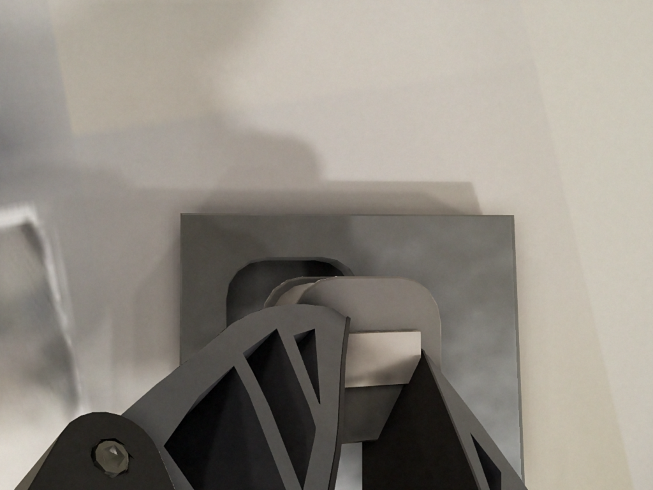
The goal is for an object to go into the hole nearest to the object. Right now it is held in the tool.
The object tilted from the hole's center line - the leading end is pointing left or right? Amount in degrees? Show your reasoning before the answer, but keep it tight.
Leading end at (328, 346)
20 mm back along its center line: (369, 358)
If it were straight, that would be at (346, 354)
The difference has a component of 23.8 px right
At about 6.01 px/mm, that's 23.8 / 6.01 = 4.0 mm
Its back end leans asin(4.0 / 20) = 12° that way, so its leading end points left
Answer: 12 degrees left
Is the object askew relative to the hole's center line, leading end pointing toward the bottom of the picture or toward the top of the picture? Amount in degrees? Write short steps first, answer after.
Leading end at (328, 346)
20 mm back along its center line: (369, 358)
If it were straight, that would be at (346, 354)
The difference has a component of 4.6 px toward the bottom of the picture
At about 6.19 px/mm, that's 4.6 / 6.19 = 0.7 mm
Its back end leans asin(0.7 / 20) = 2° that way, so its leading end points toward the top of the picture
Answer: 2 degrees up
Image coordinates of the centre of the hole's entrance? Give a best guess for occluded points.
(294, 325)
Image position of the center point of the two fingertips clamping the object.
(360, 352)
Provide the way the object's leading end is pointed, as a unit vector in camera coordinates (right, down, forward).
[-0.33, 0.05, 0.94]
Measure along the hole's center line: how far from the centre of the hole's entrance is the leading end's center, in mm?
Can't tell exactly when looking along the axis: roughly 17 to 33 mm. A look from the side would settle it.
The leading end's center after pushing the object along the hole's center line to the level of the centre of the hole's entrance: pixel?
(313, 339)
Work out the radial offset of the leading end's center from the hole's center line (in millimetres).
5.4
